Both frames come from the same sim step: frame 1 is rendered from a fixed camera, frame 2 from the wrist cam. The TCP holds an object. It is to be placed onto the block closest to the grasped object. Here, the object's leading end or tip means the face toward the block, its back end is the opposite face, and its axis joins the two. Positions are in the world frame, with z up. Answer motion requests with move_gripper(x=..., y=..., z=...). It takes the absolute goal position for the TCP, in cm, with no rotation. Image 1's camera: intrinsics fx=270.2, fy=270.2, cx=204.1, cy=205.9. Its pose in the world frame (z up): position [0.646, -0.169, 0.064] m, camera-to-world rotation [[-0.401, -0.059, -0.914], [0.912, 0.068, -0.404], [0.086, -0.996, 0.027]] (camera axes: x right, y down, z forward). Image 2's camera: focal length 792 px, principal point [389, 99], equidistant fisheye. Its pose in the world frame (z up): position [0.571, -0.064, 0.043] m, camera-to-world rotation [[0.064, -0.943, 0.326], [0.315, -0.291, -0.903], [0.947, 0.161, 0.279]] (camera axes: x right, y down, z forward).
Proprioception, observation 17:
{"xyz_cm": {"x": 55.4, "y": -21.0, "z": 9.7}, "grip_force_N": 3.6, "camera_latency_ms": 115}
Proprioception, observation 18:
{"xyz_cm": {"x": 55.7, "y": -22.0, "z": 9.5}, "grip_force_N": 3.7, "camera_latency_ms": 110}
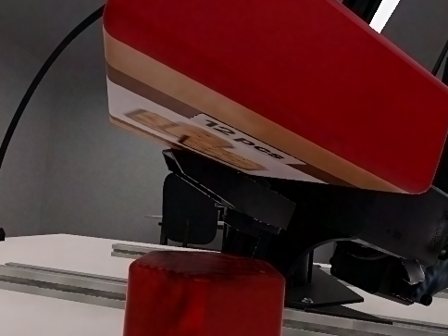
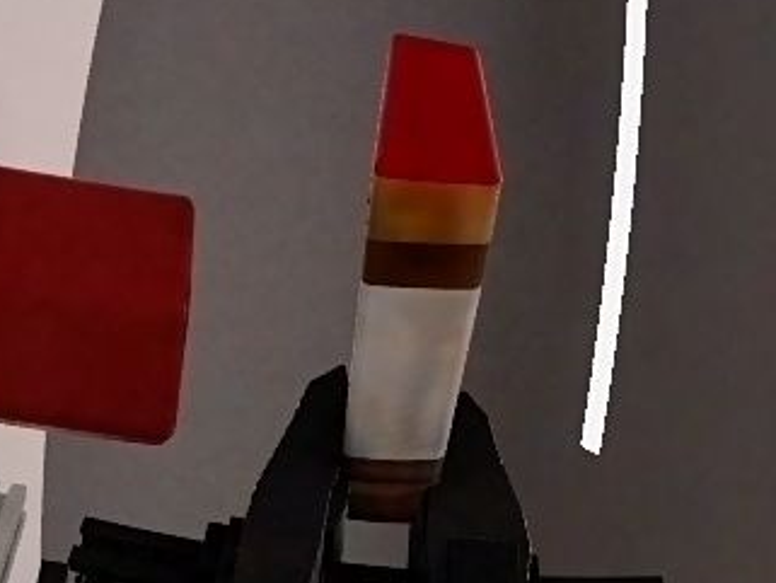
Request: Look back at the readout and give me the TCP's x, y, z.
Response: {"x": 55.7, "y": -22.0, "z": 9.5}
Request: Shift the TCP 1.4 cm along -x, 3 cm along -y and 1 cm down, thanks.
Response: move_gripper(x=54.3, y=-25.0, z=8.5)
